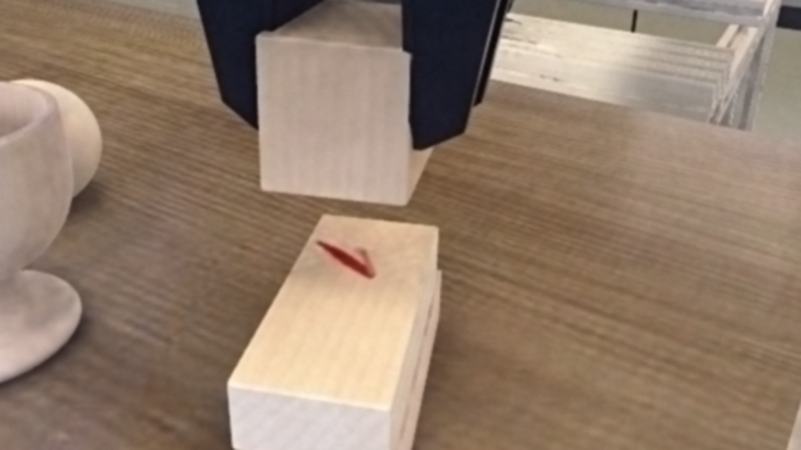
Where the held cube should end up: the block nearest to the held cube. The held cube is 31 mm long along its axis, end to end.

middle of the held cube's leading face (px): [354, 166]
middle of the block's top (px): [350, 291]
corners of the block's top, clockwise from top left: [322, 211], [440, 225], [391, 408], [224, 383]
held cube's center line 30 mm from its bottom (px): [353, 25]
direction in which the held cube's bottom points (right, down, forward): [-0.02, 0.93, 0.38]
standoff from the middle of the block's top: 23.2 mm
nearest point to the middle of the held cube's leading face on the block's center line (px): [350, 191]
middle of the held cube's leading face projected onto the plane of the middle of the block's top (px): [354, 261]

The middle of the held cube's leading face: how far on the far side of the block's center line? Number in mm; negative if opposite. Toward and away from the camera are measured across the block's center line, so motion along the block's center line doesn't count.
+10.6

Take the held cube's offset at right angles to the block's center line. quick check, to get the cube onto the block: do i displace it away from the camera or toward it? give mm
toward the camera, 10.6 mm

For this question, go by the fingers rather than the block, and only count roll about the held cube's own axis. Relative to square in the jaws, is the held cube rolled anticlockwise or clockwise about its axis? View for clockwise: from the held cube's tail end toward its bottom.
anticlockwise

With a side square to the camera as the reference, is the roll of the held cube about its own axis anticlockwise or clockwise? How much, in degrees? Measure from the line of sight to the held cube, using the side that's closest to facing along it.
clockwise, 17 degrees
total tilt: 0 degrees
